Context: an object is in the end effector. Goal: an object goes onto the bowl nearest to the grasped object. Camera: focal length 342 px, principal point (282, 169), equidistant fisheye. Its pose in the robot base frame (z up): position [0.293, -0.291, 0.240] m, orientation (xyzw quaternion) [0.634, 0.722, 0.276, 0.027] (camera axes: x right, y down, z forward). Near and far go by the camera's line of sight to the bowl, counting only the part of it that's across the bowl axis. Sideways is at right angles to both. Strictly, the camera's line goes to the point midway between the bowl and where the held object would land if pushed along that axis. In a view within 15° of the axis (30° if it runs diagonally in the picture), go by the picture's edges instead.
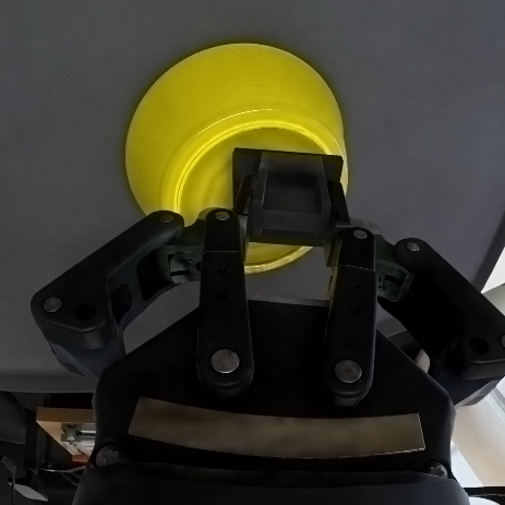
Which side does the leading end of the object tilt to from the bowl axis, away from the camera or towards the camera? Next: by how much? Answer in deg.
away, 10°
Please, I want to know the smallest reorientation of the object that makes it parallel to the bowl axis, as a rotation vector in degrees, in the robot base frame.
[-19, -2, 0]
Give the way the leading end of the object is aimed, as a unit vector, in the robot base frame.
[-0.03, 0.33, -0.94]
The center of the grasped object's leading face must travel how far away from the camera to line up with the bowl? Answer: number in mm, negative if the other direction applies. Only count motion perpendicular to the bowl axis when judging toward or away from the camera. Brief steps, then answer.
Leading end at (284, 200), bowl at (261, 202)
Gap along the axis ≈ 15.7 mm
Pushed straight on, it lands at (276, 187)
Its miss has a component of 6.2 px towards the camera
Scale that way ≈ 1.34 px/mm
Offset = 6.2 / 1.34 = 4.6 mm
So: 4.6
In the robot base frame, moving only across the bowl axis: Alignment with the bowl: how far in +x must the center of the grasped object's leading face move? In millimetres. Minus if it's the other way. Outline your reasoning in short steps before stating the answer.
Move right ≈ -12.8 mm, along [-0.58, 0.82, 0.00]
Move away from the camera ≈ 4.6 mm, along [0.82, 0.58, 0.00]
x: -12.8 × -0.58 + 4.6 × 0.82 = 11.2 mm
So: 11.2
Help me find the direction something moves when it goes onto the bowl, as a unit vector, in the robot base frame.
[0.00, 0.00, -1.00]
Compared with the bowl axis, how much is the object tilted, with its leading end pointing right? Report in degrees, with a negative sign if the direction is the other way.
17
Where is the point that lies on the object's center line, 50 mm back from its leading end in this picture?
(282, 255)
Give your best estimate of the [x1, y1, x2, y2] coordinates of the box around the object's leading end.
[234, 147, 341, 245]
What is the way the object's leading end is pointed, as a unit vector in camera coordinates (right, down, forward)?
[0.02, -0.42, 0.91]
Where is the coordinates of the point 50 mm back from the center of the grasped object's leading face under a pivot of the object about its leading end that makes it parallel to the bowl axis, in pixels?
(318, 254)
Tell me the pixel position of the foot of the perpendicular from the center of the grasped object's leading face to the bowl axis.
(268, 216)
